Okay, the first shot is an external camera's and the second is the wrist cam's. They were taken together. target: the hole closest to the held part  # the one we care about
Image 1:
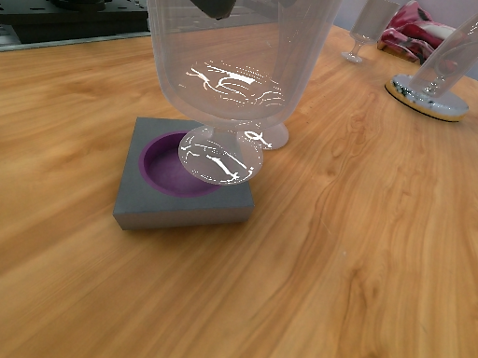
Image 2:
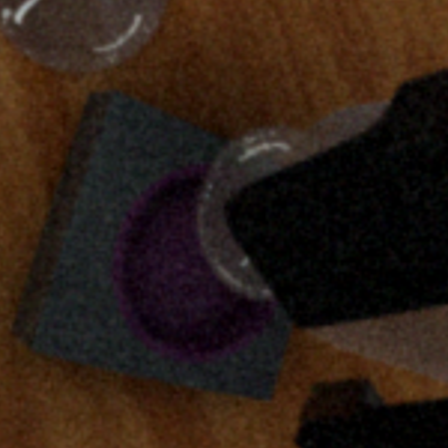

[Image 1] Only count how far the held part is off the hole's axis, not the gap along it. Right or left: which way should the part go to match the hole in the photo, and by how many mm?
Left, 23.0 mm

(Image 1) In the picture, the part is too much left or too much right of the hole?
Too much right

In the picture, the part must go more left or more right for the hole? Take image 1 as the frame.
More left

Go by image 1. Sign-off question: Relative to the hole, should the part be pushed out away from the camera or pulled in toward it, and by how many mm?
Out away from the camera, 6.3 mm

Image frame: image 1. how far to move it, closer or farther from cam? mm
farther, 6.3 mm

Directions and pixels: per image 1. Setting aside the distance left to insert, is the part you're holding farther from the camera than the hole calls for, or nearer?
Nearer
